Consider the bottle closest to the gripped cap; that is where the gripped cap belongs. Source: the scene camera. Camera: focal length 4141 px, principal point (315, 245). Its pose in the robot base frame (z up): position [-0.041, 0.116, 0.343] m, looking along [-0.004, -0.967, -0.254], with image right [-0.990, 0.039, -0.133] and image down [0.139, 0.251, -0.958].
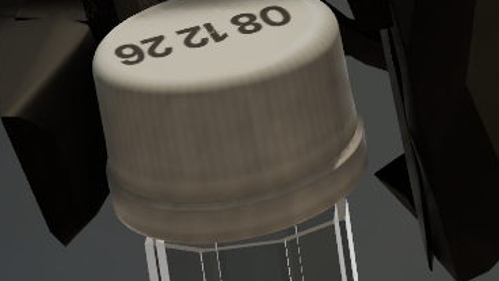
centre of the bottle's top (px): (246, 221)
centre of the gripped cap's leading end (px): (241, 187)
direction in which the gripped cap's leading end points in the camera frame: [0.16, 0.89, 0.44]
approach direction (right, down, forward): [0.13, 0.96, 0.25]
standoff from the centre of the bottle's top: 4.8 mm
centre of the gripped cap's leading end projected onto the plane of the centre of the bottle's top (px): (246, 224)
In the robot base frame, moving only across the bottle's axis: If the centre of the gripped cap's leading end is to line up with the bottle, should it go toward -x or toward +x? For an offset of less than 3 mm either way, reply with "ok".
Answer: ok
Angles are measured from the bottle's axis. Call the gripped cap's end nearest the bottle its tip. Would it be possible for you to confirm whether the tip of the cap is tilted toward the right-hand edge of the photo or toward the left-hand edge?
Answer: It is tilted toward the right-hand edge.
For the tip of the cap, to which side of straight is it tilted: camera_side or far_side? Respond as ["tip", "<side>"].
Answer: ["tip", "far_side"]
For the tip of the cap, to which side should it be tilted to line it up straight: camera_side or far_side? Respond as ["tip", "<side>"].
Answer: ["tip", "camera_side"]
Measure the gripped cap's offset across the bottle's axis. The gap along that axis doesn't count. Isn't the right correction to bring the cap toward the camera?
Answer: No
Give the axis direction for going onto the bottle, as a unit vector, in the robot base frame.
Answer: [0.00, 0.00, -1.00]
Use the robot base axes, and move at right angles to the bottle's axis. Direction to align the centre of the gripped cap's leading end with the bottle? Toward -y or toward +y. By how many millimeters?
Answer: -y, 1.7 mm
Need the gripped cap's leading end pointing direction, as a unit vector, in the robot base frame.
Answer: [-0.04, -0.19, -0.98]
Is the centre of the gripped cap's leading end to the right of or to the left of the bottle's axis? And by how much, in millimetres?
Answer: 0.0 mm
